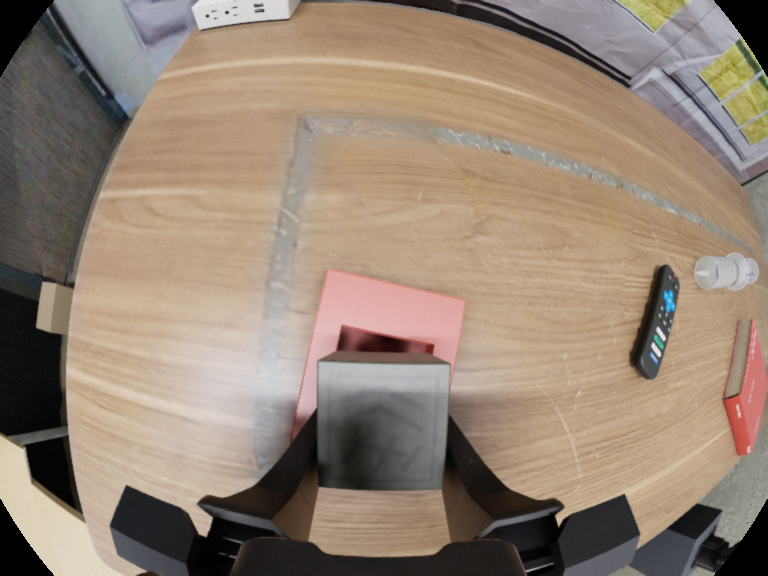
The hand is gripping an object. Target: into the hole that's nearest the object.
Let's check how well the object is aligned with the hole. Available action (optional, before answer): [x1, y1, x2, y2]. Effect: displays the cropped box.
[220, 310, 470, 560]
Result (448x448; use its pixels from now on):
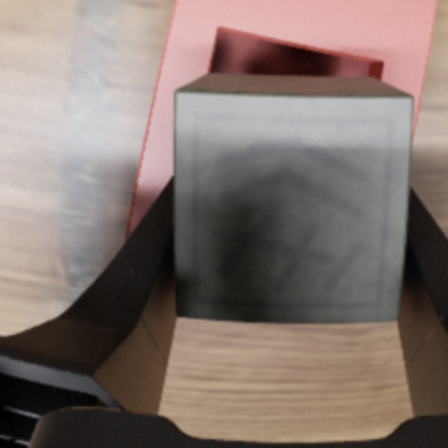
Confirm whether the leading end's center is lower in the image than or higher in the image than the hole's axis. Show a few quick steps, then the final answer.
Leading end at (288, 163), hole at (284, 134)
Gap along the axis ≈ 8.4 mm
Pushed straight in, it lands at (286, 159)
Its miss has a component of 24.7 px down in the image
Scale that way ≈ 2.99 px/mm
Offset = 24.7 / 2.99 = 8.3 mm
Answer: Lower
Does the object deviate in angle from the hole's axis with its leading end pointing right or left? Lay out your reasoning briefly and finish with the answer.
Leading end at (288, 163)
50 mm back along its center line: (291, 215)
If it were straight, that would be at (313, 199)
The difference has a component of 22.2 px left
At about 4.5 px/mm, that's 22.2 / 4.5 = 4.9 mm
Its rear end leans asin(4.9 / 50) = 6° that way, so its leading end points right
Answer: Right
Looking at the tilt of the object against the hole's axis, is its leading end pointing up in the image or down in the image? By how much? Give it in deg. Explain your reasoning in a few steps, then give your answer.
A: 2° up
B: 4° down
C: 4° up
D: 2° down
Leading end at (288, 163)
50 mm back along its center line: (291, 215)
If it were straight, that would be at (313, 199)
The difference has a component of 15.3 px down in the image
At about 4.25 px/mm, that's 15.3 / 4.25 = 3.6 mm
Its rear end leans asin(3.6 / 50) = 4° that way, so its leading end points up in the image
Answer: C
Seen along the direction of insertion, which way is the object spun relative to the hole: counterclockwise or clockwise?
It's spun counterclockwise.
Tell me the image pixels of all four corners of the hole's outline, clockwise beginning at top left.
(217, 25), (384, 61), (348, 234), (179, 204)
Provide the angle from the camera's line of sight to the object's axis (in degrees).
14°
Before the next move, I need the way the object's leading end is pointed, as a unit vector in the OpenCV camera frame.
[-0.02, 0.14, 0.99]
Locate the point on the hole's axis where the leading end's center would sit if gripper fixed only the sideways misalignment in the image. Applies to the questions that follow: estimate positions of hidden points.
(286, 137)
